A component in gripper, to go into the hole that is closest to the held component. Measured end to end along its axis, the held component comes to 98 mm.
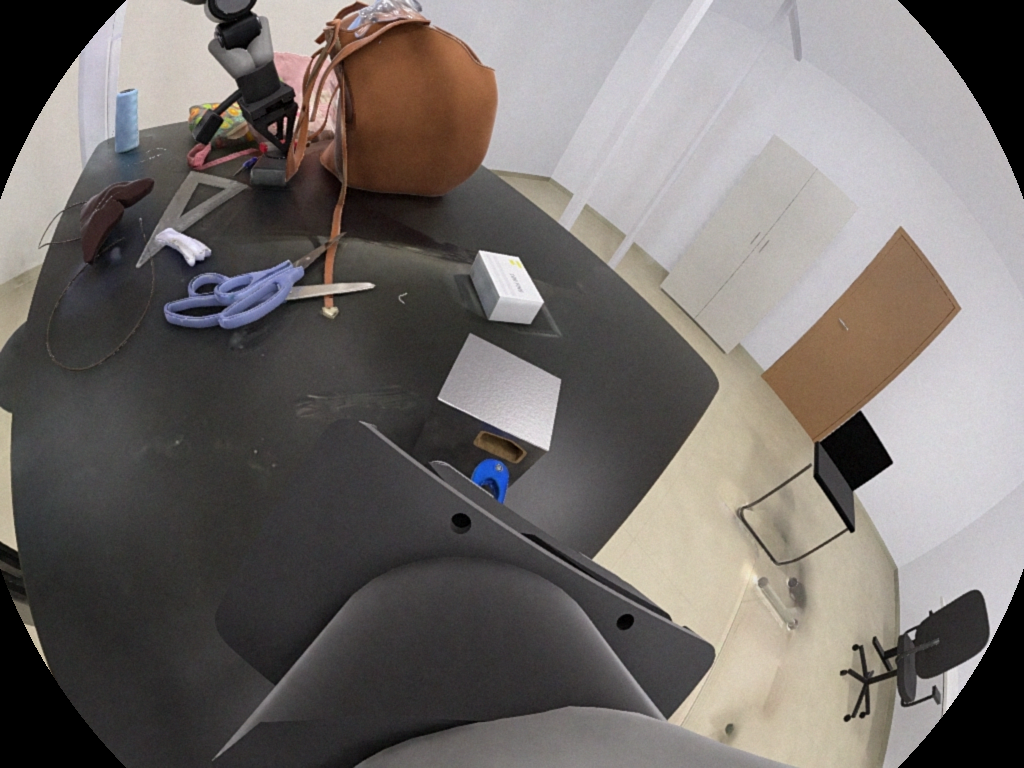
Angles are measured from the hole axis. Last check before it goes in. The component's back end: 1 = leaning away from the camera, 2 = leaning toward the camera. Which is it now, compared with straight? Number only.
1
